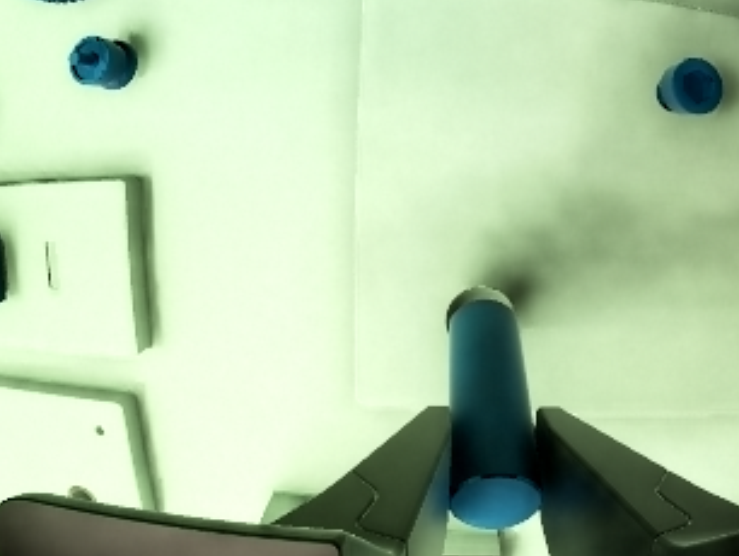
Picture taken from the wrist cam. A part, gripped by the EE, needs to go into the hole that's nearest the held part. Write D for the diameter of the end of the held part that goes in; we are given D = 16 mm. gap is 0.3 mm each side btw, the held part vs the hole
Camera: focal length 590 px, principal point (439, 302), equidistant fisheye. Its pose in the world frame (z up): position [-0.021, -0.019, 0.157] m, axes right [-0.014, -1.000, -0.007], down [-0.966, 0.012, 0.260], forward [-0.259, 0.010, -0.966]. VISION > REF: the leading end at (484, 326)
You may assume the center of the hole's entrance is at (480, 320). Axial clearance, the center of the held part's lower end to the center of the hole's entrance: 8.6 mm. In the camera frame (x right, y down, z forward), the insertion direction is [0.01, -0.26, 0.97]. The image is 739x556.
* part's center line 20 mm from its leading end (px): (488, 386)
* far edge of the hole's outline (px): (487, 352)
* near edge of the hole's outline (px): (473, 287)
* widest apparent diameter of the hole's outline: 69 px
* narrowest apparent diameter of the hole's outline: 66 px
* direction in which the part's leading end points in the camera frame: [0.02, -0.56, 0.82]
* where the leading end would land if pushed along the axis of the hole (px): (481, 316)
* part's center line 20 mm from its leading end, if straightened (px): (490, 357)
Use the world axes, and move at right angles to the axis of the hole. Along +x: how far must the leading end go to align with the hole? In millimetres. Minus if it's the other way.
-1
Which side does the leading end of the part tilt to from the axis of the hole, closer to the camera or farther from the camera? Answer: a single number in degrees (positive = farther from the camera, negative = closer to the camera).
-19
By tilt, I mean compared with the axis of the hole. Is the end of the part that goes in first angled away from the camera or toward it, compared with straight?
toward
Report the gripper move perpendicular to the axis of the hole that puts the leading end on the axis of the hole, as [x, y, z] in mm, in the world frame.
[-1.1, 0.2, 0.0]
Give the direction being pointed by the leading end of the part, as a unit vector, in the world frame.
[0.33, -0.02, -0.94]
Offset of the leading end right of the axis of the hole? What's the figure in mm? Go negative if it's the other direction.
0
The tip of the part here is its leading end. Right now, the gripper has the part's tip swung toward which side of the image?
Right
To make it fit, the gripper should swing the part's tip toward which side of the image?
Left
